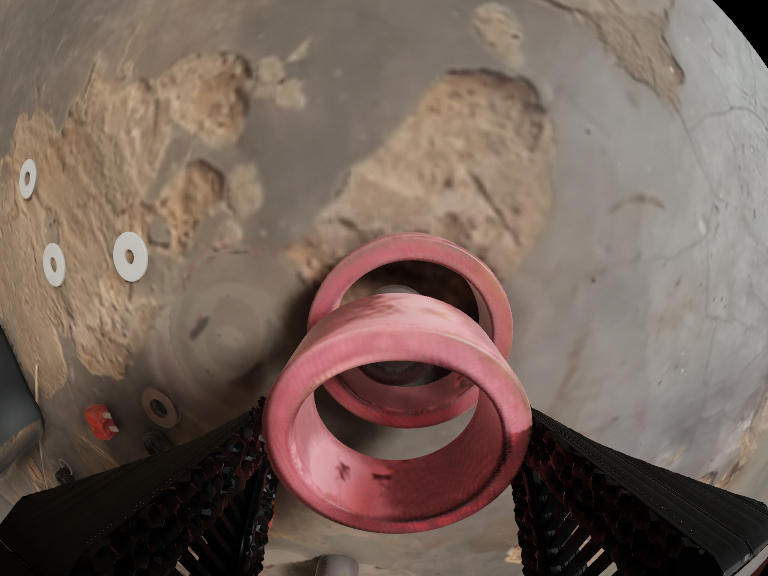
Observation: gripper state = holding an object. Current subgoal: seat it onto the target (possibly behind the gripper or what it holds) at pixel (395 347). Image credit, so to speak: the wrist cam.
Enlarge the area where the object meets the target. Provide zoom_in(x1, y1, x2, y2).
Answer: zoom_in(230, 250, 530, 550)
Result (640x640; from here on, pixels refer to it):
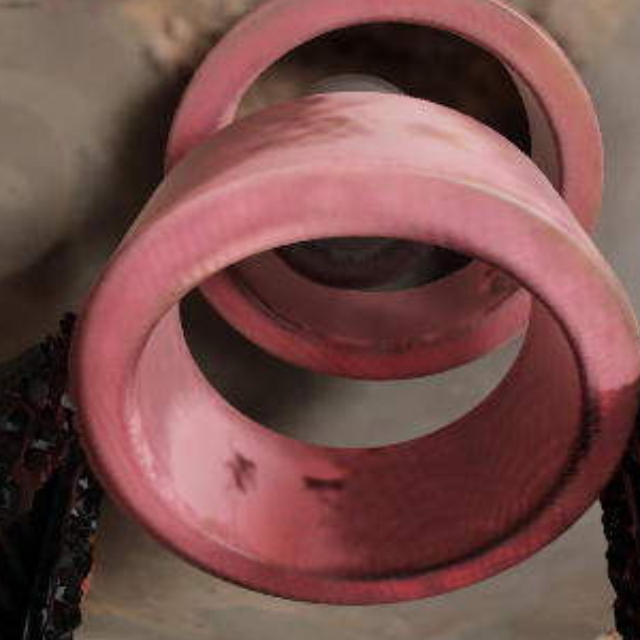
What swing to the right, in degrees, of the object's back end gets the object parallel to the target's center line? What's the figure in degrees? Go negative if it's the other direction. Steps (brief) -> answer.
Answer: Leading end at (354, 315)
20 mm back along its center line: (355, 395)
If it were straight, that would be at (356, 395)
The difference has a component of 0.2 px to the left
At about 7.91 px/mm, that's 0.2 / 7.91 = 0.0 mm
Its back end leans asin(0.0 / 20) = 0° that way
So: 0
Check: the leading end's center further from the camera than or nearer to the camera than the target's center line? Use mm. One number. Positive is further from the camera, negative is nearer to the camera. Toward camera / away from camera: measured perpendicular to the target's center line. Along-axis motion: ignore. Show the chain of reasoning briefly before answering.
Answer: Leading end at (354, 315), target at (352, 208)
Gap along the axis ≈ 2.6 mm
Pushed straight on, it lands at (354, 306)
Its miss has a component of 97.3 px further from the camera
Scale that way ≈ 5.9 px/mm
Offset = 97.3 / 5.9 = 16.5 mm
So: 16.5
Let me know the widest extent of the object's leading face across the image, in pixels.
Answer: 454 px
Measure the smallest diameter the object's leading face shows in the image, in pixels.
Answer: 386 px
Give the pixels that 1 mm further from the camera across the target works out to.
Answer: 6.3
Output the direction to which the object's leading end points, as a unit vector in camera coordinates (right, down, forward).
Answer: [0.03, -0.23, 0.97]
